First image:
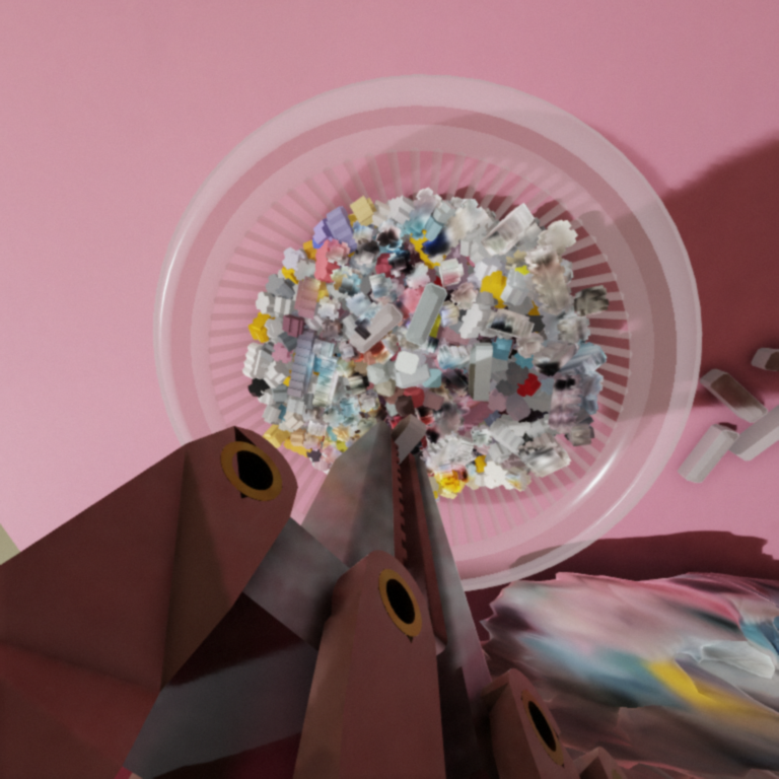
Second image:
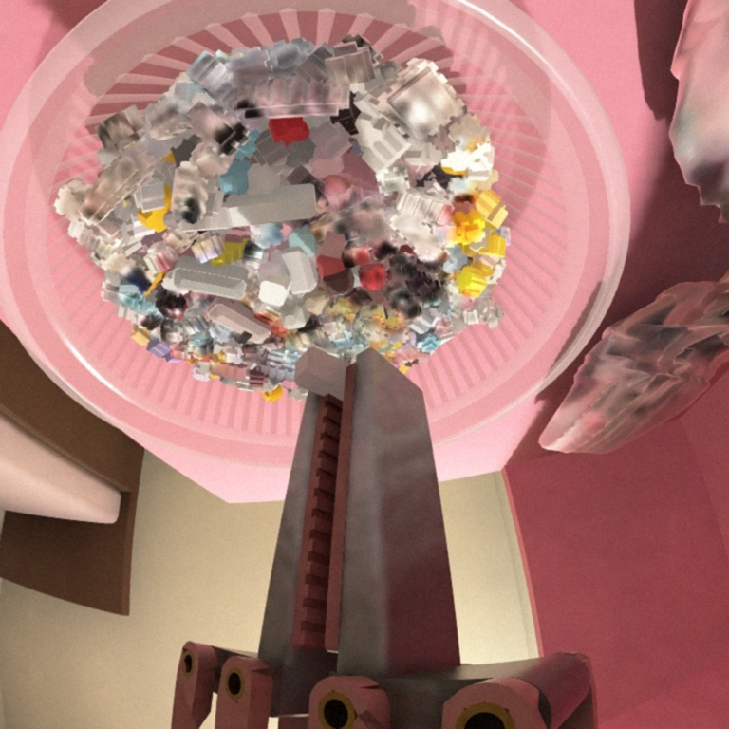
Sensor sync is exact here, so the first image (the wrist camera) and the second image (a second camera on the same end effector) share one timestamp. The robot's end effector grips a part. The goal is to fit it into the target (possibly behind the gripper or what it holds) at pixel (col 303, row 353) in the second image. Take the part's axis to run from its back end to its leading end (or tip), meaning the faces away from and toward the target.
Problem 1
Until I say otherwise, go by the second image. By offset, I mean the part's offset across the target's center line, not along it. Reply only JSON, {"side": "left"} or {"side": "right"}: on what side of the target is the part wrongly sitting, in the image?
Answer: {"side": "right"}
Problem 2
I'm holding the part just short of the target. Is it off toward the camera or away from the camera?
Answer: It's off away from the camera.
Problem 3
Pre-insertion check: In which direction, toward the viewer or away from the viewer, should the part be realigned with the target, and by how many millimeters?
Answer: Toward the viewer, 0.8 mm
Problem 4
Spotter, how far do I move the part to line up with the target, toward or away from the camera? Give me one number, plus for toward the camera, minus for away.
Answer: +0.8 mm
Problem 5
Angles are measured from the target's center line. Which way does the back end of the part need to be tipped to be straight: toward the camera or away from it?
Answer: The back end needs to be tipped away from the camera.
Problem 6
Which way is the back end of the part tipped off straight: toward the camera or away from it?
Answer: The back end is tipped toward the camera.
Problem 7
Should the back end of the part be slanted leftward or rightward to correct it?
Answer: It should be slanted rightward.
